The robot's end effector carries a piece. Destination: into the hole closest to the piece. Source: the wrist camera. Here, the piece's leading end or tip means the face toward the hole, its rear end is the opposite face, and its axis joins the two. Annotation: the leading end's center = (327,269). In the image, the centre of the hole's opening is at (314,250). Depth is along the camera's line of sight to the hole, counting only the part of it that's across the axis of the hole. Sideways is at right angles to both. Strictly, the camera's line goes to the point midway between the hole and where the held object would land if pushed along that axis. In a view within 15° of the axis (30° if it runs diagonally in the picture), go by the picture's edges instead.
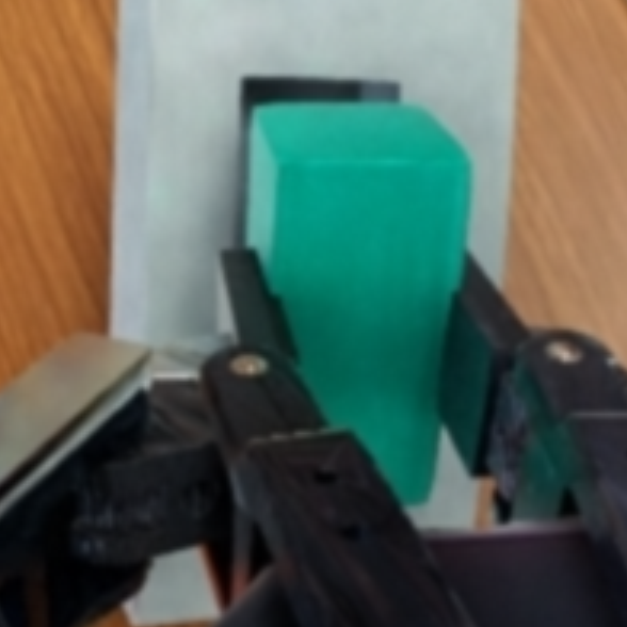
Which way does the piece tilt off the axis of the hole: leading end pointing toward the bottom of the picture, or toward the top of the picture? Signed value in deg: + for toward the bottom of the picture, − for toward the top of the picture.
-17

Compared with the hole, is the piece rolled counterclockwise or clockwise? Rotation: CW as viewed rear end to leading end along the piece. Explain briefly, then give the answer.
Across its leading end, its midline runs from (243,271) to (407,268)
Matched to the hole, that would run from (244,266) to (407,273)
So it's rolled about 4° counterclockwise
Answer: Counterclockwise

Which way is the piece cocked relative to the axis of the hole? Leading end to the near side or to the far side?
Far side

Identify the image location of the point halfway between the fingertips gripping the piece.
(337,301)

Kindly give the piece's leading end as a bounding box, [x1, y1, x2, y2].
[238, 101, 421, 419]

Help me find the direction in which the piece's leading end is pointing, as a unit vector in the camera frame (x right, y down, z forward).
[-0.01, -0.37, 0.93]

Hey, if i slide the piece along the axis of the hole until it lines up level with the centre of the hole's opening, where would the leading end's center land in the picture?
(300,257)

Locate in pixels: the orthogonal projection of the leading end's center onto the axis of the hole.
(342,262)

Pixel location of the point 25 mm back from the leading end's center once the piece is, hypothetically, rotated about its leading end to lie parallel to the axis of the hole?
(393,301)
